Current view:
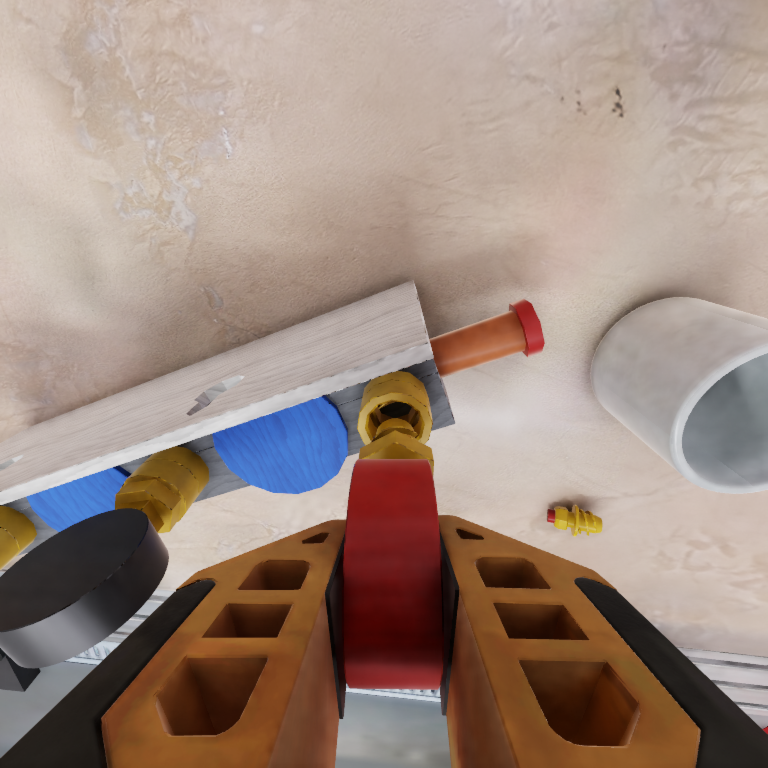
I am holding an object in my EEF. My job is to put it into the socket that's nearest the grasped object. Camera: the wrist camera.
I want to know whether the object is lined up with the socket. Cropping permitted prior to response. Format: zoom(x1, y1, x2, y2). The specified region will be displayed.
zoom(290, 360, 490, 560)
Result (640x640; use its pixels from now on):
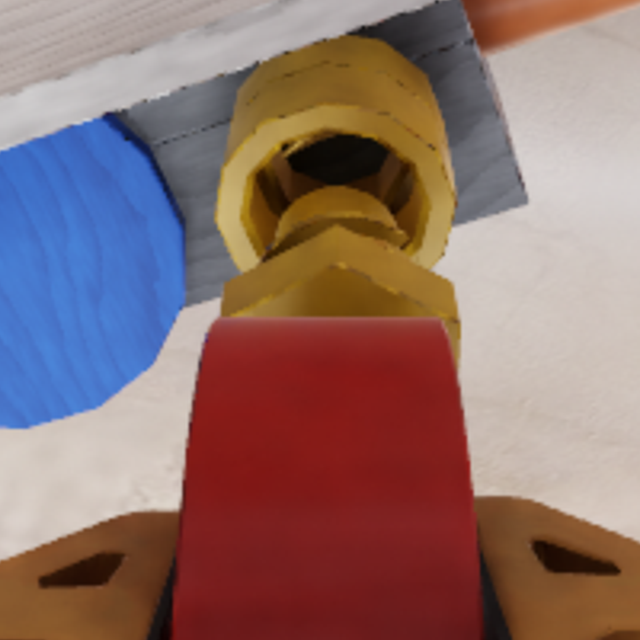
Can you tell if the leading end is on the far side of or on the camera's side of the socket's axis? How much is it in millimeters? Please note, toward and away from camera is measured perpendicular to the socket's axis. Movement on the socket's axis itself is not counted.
far side, 2.8 mm
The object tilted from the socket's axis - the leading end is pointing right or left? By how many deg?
left, 1 degree
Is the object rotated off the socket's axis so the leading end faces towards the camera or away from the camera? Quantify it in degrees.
away, 1 degree
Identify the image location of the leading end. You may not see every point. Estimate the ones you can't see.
(337, 232)
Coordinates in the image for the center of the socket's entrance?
(334, 212)
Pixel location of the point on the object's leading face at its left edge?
(278, 231)
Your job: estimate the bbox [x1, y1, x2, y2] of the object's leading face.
[278, 180, 395, 282]
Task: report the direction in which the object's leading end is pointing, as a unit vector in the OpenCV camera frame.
[0.02, -0.39, 0.92]
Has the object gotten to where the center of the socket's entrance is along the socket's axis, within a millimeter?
yes
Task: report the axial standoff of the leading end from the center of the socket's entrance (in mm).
0.2 mm
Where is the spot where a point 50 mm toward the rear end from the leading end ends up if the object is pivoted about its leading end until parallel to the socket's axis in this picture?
(332, 550)
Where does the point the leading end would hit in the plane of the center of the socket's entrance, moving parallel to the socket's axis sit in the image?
(337, 231)
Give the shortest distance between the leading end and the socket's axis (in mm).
2.8 mm
